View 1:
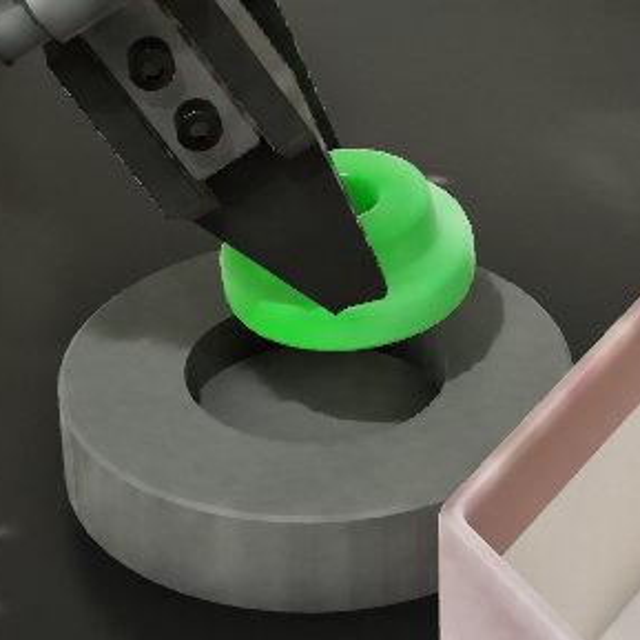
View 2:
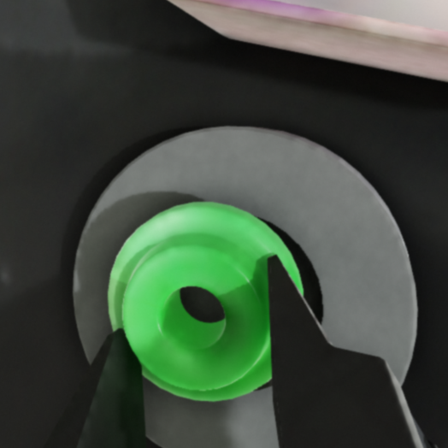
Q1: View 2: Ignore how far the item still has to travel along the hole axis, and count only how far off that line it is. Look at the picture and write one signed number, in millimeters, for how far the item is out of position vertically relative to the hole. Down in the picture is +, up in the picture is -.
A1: -4.7 mm
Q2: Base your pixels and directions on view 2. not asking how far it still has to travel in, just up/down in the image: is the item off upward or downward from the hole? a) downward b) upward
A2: b
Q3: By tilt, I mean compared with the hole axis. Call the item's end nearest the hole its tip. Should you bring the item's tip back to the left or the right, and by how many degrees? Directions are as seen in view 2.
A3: The right, 4°
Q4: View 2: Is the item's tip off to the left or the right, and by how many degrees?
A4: The left, 4°
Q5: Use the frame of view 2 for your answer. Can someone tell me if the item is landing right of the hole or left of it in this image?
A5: It's landing left of it.
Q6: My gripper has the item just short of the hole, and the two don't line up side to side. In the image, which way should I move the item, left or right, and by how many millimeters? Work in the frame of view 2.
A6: Right, 1.0 mm
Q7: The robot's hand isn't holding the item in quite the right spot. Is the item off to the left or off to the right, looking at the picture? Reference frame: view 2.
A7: It's off to the left.
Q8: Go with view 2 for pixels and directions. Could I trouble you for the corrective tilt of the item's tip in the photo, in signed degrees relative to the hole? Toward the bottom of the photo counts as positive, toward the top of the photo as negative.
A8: +3°
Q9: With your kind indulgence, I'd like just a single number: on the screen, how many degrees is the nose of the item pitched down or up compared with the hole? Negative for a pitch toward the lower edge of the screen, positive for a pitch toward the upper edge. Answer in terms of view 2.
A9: +3°
